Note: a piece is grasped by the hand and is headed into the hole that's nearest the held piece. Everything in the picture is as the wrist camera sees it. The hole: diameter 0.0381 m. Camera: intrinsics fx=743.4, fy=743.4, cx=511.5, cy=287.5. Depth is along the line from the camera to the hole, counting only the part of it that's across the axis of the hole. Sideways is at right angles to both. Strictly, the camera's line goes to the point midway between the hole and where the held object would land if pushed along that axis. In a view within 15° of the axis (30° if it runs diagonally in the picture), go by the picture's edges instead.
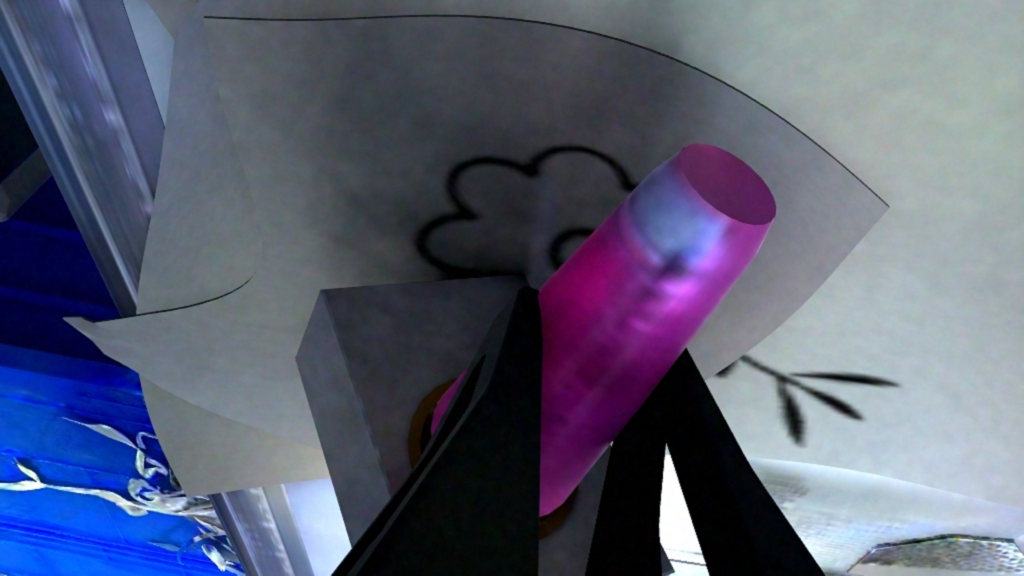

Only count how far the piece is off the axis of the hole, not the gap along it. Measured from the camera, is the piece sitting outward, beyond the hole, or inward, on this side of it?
Inward

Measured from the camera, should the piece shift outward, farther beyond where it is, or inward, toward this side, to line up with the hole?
Outward
